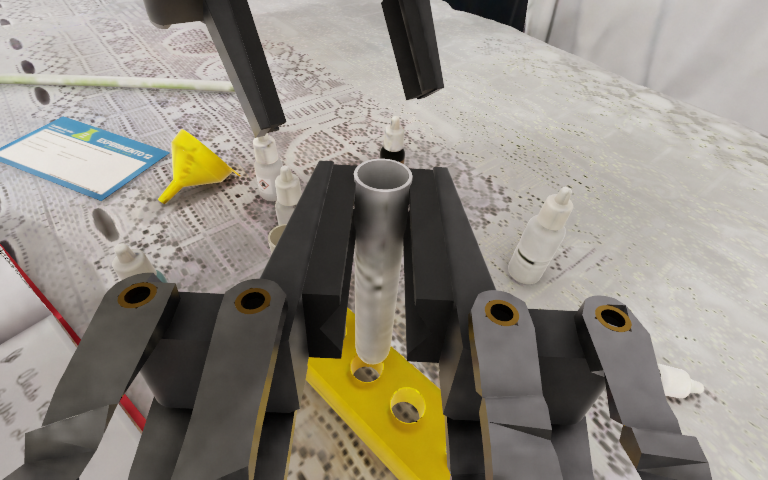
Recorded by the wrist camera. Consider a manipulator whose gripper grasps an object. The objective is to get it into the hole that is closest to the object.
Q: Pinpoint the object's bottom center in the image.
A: (372, 352)

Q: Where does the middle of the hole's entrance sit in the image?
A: (367, 366)

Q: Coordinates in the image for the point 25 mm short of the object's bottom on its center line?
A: (374, 321)

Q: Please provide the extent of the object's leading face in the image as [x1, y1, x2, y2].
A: [358, 340, 386, 365]

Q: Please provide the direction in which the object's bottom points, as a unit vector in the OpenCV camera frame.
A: [-0.05, 0.72, 0.69]

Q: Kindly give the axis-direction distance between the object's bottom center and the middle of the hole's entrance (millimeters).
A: 20

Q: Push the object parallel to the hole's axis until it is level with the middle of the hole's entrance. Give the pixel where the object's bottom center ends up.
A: (370, 371)

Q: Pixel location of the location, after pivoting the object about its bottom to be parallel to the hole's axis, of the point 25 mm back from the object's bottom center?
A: (374, 324)

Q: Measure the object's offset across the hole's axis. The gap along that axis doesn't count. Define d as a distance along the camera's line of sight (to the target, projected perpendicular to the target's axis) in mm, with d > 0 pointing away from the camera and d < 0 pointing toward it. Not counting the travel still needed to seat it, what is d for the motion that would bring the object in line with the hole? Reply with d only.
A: 2

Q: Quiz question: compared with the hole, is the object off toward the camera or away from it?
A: Toward it

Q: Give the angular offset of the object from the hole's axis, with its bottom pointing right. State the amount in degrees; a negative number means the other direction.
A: +0.6

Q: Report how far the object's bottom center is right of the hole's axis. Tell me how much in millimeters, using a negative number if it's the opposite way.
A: +2

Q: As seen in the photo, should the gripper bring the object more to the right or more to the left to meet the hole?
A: It should bring it more to the left.

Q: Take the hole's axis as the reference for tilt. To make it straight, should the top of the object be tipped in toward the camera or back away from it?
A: It should be tipped 3.8 degrees in toward the camera.
